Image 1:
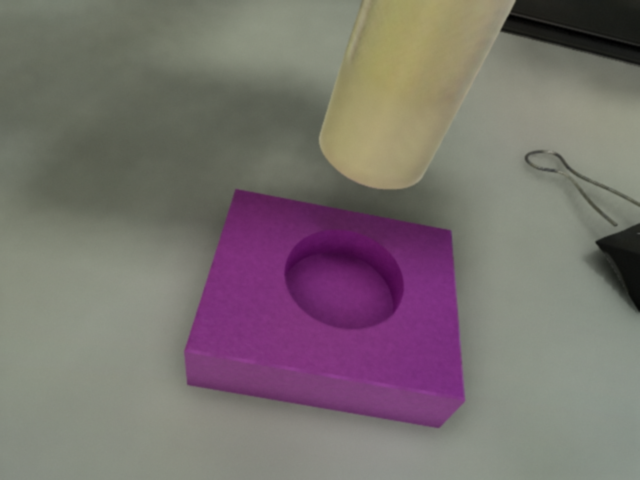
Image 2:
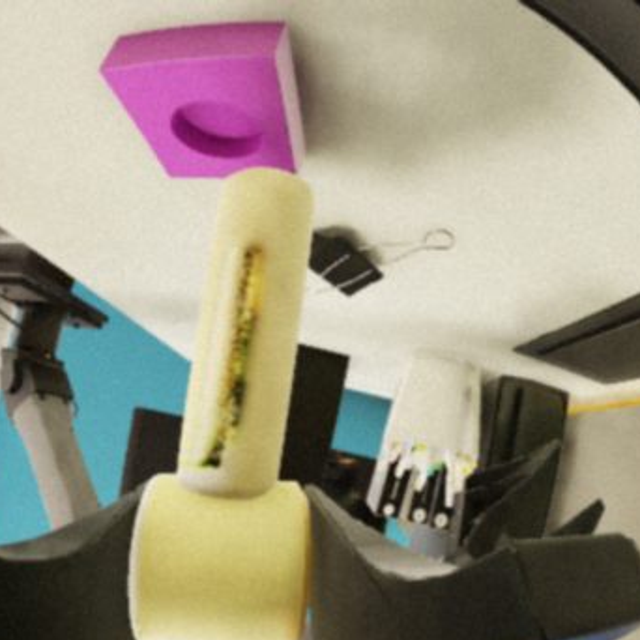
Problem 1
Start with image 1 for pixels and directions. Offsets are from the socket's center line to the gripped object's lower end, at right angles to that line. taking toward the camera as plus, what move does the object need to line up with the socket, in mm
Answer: +23.6 mm
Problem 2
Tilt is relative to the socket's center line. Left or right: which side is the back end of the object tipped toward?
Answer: Right
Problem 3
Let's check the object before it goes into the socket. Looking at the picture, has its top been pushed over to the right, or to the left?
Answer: Right
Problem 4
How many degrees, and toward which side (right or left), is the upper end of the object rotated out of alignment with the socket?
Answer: 4° to the right
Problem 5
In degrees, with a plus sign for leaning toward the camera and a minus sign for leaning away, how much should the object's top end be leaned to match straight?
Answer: +6°
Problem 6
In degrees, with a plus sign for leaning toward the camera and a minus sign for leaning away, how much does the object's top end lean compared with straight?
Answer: -6°
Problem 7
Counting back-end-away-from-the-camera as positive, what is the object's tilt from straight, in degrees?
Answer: 6 degrees
